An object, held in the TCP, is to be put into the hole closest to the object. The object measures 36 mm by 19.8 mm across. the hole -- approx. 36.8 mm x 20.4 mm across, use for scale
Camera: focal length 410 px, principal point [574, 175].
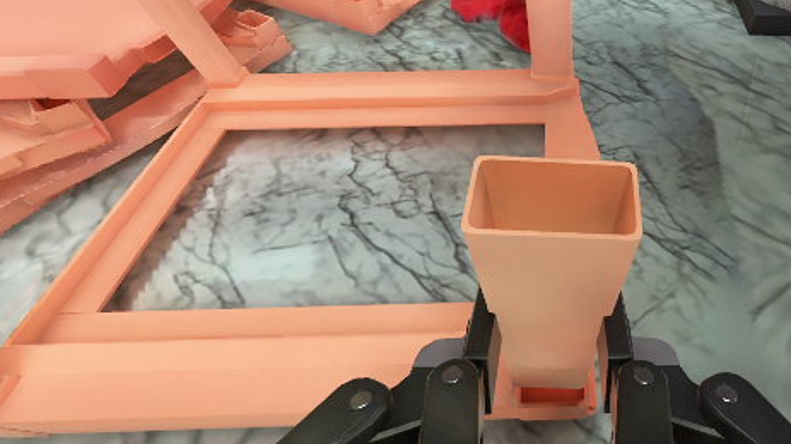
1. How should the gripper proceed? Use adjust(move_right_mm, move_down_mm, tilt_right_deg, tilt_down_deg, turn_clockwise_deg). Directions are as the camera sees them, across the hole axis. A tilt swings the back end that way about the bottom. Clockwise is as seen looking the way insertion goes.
adjust(0.3, 4.9, -3, -2, -3)
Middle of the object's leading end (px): [549, 366]
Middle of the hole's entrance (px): [550, 381]
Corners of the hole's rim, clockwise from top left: [516, 362], [584, 360], [586, 402], [514, 404]
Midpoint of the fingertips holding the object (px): [550, 295]
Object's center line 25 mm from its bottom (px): [549, 354]
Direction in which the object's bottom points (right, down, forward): [-0.05, 0.60, 0.80]
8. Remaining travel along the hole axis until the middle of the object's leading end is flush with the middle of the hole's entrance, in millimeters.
Hard to tell when looking along the axis: probably 0 to 14 mm. A side view would settle it.
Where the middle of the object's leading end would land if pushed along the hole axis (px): [550, 371]
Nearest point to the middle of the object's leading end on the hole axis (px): [549, 376]
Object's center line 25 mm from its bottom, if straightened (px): [546, 352]
